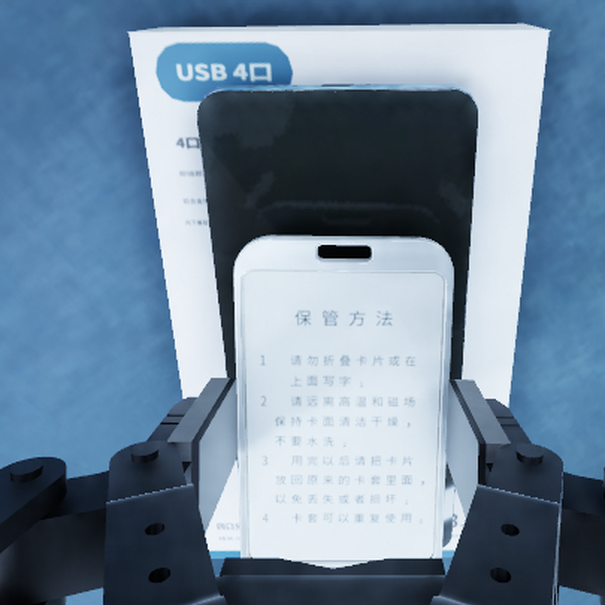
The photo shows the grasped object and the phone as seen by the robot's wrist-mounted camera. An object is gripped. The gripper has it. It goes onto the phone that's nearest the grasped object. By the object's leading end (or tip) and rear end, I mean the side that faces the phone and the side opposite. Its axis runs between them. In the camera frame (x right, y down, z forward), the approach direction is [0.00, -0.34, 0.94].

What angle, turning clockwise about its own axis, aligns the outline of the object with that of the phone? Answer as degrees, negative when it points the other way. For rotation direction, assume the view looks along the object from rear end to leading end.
-1
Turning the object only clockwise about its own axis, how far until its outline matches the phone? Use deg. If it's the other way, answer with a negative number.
-1
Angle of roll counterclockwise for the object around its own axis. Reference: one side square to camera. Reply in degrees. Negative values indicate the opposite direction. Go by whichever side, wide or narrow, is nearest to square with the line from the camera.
2
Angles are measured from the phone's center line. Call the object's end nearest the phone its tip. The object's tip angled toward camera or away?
away
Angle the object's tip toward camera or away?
toward
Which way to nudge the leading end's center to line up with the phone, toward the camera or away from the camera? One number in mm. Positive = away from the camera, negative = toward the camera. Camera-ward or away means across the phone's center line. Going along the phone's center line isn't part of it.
-0.6
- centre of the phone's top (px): [344, 360]
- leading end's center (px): [343, 406]
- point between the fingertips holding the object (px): [342, 418]
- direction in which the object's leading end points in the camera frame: [-0.02, -0.16, 0.99]
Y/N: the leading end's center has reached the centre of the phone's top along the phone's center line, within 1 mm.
no
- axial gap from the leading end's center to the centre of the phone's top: 19.1 mm
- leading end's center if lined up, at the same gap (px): [341, 405]
